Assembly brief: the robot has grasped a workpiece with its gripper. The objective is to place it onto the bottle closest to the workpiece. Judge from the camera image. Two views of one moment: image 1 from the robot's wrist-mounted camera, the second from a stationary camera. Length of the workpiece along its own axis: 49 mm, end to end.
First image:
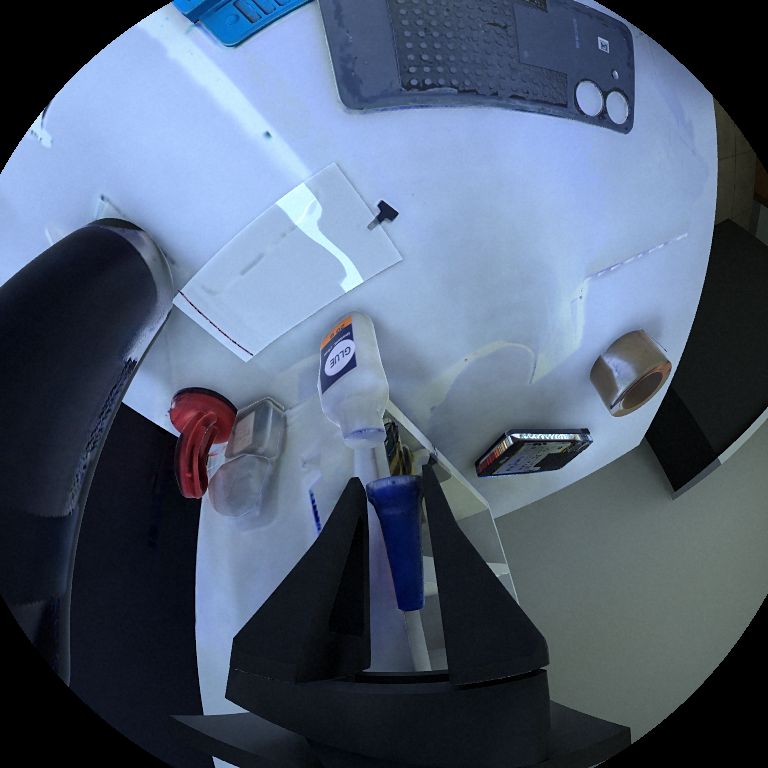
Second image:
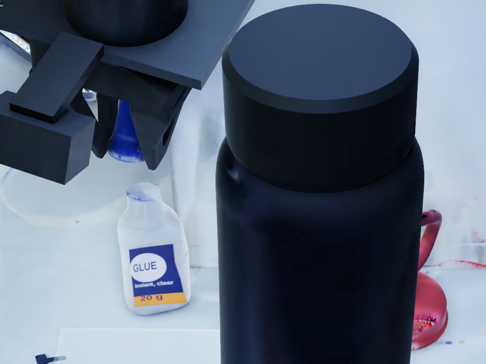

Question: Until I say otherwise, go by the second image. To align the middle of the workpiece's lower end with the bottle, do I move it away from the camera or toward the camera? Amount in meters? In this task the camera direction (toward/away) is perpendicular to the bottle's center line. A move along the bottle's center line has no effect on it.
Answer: Toward, 0.0075 m
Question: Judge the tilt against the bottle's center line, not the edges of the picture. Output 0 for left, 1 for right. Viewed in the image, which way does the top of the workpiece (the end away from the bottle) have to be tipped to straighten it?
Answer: 0
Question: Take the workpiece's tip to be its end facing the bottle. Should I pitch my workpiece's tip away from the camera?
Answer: Yes.
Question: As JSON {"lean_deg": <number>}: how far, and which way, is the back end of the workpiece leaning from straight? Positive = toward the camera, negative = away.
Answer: {"lean_deg": -6.5}
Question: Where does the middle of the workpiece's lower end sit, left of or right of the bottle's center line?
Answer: Left
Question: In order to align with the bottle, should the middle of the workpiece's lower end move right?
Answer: Yes
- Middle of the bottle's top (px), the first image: (365, 439)
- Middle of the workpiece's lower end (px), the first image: (394, 482)
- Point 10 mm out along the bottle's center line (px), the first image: (368, 460)
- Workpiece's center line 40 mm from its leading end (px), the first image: (410, 584)
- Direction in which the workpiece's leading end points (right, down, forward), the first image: [-0.13, -0.83, 0.55]
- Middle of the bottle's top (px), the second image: (143, 192)
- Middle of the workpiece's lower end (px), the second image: (129, 152)
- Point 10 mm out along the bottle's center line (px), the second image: (141, 176)
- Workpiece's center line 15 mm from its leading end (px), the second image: (130, 126)
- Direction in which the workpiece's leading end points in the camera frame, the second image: [-0.09, 0.87, 0.49]
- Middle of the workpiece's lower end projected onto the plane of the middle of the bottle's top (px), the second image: (132, 184)
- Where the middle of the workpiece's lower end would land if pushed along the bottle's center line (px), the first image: (386, 440)
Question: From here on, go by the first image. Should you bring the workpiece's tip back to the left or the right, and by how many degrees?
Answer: The left, 2.0°
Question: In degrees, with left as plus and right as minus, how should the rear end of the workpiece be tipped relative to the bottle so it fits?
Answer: -2.0°
